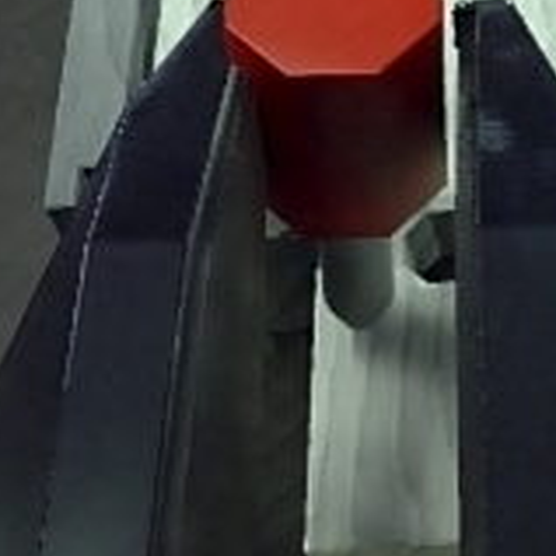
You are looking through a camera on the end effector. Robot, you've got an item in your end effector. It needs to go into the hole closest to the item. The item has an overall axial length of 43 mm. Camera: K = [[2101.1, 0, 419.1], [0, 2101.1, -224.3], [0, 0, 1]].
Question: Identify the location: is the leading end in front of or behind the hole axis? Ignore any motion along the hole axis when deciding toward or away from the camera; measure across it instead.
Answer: In front

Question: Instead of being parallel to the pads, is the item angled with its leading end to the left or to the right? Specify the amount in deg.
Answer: 3° left
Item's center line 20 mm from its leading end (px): (349, 178)
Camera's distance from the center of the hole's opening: 18.5 cm
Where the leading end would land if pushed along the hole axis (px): (364, 326)

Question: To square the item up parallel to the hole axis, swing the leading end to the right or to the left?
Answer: Right

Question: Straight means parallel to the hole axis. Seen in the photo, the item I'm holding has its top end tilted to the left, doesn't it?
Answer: No
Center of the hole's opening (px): (442, 239)
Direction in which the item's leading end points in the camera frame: [0.02, 0.71, 0.70]
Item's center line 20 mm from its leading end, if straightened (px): (309, 181)
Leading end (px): (360, 316)
